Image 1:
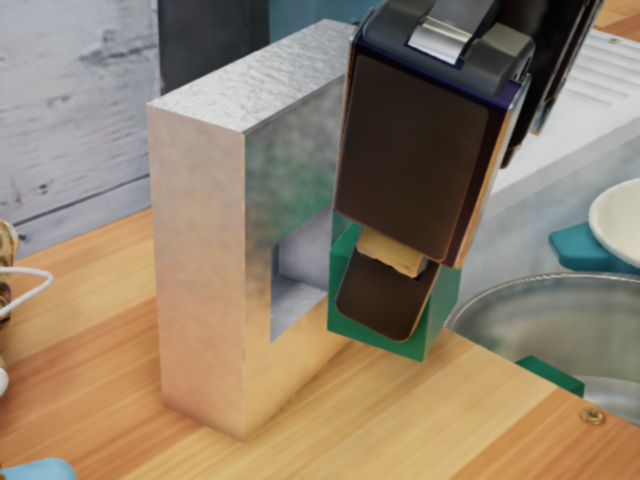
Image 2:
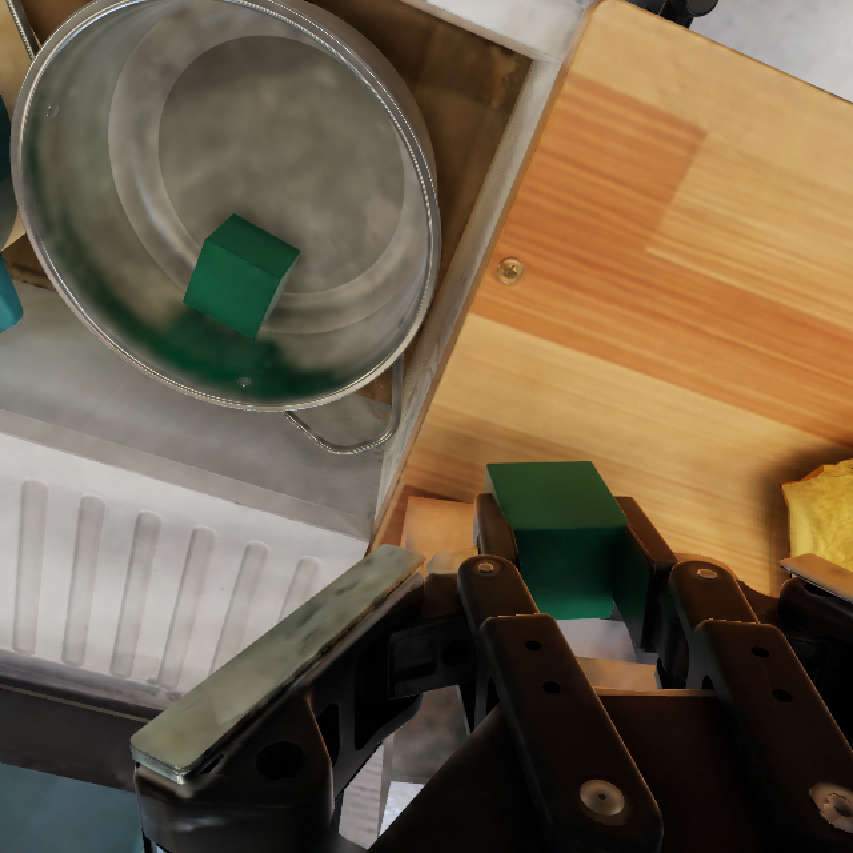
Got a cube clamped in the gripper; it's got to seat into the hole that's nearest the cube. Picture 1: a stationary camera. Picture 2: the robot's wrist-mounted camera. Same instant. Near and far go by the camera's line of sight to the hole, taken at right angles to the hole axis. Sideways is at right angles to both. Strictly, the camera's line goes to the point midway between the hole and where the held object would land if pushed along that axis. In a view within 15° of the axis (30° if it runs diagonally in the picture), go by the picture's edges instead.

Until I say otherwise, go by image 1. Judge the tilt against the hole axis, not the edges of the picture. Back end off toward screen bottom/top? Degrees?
Toward screen top, 2°
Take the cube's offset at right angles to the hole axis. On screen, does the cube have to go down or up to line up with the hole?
Down
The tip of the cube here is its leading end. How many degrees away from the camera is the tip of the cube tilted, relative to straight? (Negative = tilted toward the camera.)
-6°
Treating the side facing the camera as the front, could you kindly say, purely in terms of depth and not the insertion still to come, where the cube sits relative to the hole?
Behind it
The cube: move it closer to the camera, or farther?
Closer
